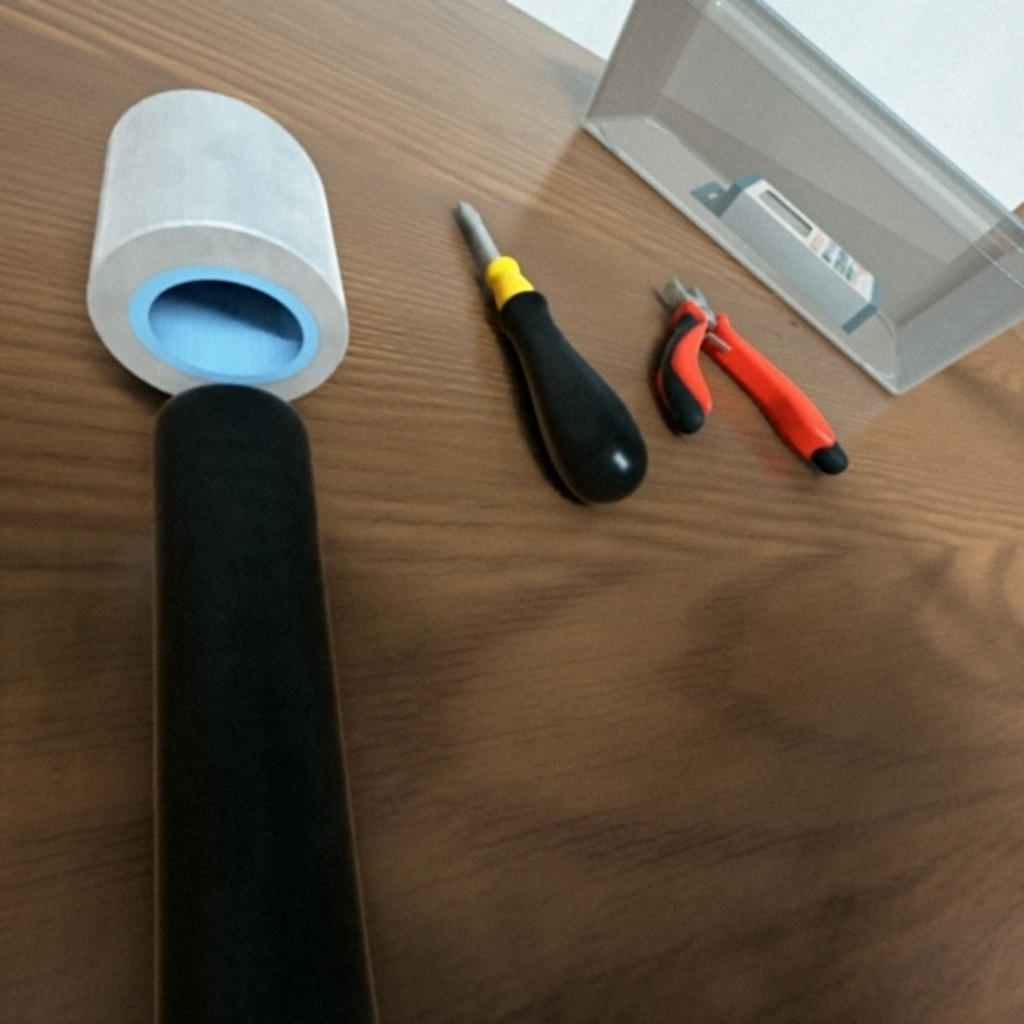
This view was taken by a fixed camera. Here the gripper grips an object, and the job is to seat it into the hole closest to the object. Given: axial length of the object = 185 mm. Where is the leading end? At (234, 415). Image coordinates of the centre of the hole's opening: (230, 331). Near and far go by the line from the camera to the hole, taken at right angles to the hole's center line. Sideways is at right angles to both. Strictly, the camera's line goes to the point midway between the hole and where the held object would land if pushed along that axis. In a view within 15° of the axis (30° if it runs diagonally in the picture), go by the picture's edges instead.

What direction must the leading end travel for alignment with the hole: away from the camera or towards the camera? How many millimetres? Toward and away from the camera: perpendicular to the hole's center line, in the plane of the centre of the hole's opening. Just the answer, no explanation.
1 mm towards

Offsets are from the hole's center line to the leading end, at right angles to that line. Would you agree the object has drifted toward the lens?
No

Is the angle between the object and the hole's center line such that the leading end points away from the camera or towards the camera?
Away

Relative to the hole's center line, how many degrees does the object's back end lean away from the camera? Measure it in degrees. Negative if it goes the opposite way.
-6

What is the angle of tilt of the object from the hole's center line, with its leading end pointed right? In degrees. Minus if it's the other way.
-1
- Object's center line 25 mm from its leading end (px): (243, 561)
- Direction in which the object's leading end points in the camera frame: [-0.31, -0.79, 0.53]
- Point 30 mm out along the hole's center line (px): (237, 491)
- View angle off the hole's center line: 42°
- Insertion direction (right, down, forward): [-0.27, -0.85, 0.46]
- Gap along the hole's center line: 16 mm
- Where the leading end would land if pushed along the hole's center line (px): (231, 337)
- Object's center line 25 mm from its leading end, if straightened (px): (241, 572)
